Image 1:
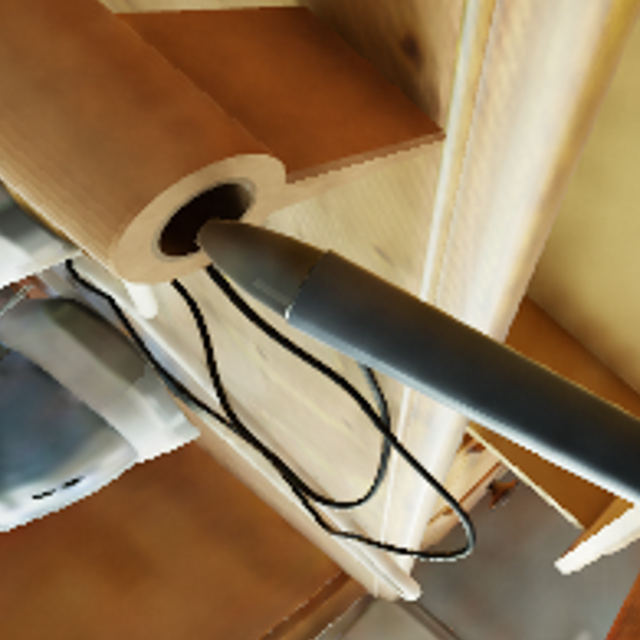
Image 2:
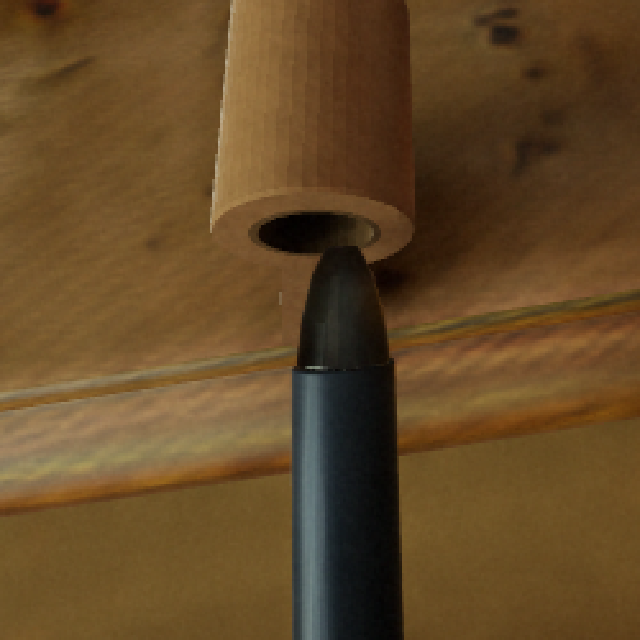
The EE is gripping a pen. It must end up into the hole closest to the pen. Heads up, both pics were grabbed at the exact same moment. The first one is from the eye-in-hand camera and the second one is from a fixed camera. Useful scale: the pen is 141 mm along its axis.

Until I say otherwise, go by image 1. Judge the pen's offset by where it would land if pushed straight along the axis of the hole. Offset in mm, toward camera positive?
3.9 mm

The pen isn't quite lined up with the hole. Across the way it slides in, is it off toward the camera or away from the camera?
toward

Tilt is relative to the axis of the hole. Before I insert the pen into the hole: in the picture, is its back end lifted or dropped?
Lifted

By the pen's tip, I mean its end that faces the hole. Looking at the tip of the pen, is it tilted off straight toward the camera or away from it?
Toward
